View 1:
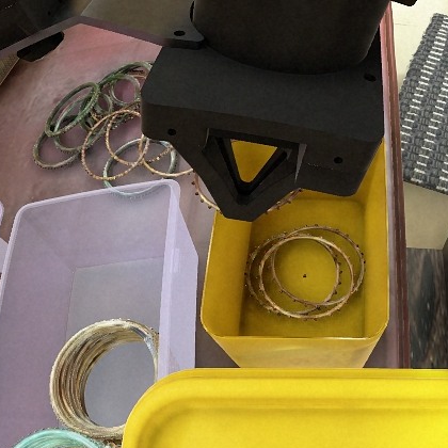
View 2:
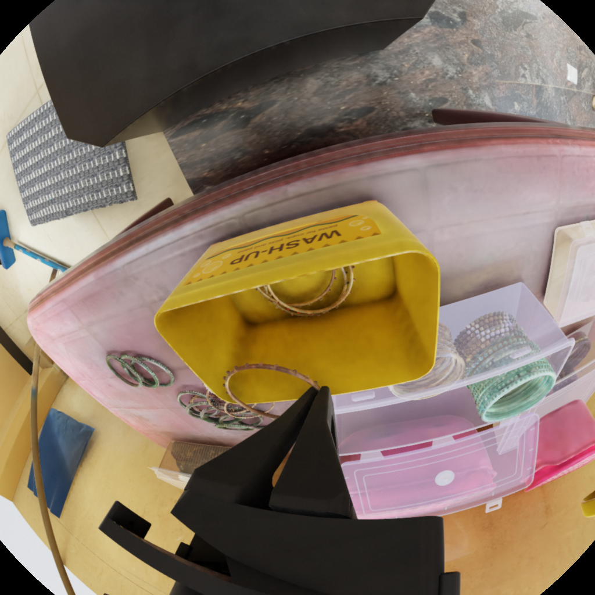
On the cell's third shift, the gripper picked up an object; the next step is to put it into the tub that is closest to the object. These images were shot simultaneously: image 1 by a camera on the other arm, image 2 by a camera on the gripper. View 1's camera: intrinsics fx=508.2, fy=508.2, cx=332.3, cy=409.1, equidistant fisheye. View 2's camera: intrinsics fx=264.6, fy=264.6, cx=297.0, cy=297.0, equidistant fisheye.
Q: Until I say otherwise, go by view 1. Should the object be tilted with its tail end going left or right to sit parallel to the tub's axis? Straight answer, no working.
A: Left
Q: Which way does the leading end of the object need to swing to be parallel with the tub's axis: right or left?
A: Right
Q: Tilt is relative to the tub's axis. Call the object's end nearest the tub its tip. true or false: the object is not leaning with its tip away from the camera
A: true
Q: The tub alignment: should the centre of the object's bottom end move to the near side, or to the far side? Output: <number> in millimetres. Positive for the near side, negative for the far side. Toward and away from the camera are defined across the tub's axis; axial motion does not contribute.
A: 27.4
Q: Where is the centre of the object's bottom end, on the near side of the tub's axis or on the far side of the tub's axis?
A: Far side
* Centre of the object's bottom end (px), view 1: [250, 174]
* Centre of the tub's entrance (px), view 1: [300, 216]
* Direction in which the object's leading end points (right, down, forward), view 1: [-0.07, 0.29, 0.95]
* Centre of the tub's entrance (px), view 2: [301, 352]
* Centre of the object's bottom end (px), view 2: [274, 394]
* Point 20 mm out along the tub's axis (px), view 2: [299, 390]
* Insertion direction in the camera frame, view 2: [0.05, -0.62, 0.78]
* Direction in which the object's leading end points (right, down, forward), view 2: [0.15, -0.61, 0.78]
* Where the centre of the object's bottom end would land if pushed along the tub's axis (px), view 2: [275, 387]
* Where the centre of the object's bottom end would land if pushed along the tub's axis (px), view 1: [251, 178]
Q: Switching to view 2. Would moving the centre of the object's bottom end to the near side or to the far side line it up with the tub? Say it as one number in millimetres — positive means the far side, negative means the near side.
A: -32.7
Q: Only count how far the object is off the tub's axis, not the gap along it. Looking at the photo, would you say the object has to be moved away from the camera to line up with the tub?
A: No
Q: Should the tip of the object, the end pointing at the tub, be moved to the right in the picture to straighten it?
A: No
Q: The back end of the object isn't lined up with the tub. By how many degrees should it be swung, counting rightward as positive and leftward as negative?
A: +6°
